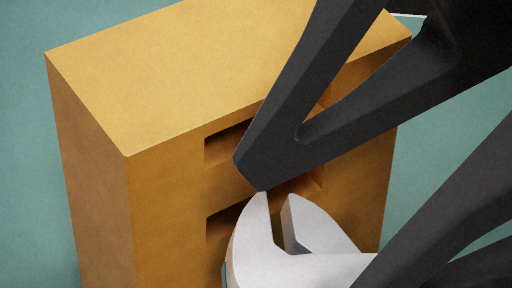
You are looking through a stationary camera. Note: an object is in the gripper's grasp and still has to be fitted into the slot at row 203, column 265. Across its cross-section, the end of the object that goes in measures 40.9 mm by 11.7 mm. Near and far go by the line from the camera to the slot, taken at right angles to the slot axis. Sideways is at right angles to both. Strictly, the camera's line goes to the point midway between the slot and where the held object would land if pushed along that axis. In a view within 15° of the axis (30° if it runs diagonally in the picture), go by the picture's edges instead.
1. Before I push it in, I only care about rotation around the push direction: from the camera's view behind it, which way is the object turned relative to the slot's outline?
Clockwise
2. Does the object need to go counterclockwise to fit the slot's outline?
Yes
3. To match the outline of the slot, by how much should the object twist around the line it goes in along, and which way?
Anticlockwise, 6°.
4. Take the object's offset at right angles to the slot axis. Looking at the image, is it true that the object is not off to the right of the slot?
Yes
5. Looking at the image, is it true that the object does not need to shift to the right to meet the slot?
No
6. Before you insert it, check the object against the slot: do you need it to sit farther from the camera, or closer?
Farther
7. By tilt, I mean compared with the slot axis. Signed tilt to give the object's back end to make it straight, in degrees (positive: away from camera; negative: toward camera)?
-11°
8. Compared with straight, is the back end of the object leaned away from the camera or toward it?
Away from the camera
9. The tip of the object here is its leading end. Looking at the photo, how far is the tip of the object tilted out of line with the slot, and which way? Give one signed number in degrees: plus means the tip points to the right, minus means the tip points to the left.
7°
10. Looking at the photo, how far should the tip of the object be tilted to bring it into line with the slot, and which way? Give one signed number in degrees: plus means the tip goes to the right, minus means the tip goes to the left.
-7°
